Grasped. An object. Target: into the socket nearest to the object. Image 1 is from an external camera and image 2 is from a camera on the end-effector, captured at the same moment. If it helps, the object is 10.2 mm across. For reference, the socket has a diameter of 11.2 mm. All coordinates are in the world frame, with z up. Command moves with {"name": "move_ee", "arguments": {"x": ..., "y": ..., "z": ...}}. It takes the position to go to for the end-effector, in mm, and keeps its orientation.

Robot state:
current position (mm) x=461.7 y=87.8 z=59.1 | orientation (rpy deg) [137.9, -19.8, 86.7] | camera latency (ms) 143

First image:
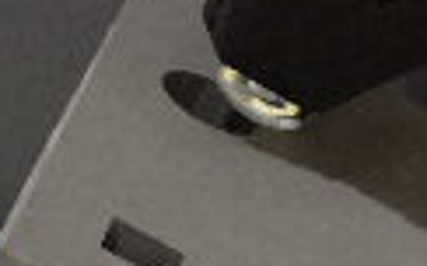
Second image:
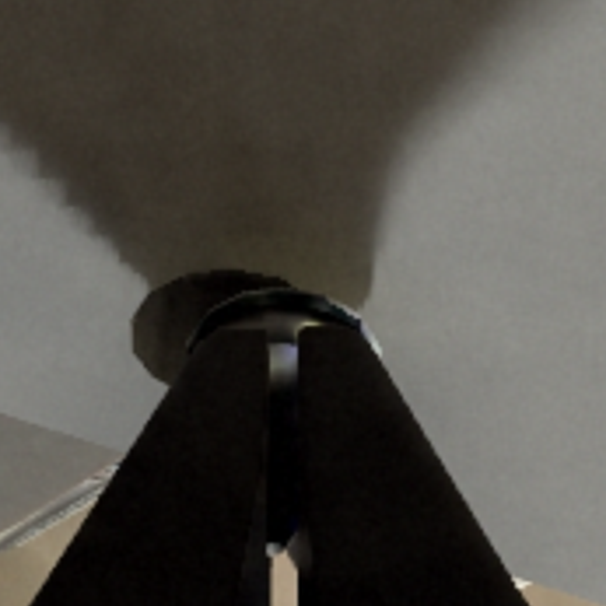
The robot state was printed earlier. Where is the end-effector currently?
x=461.7 y=87.8 z=59.1
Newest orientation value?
[137.9, -19.8, 86.7]
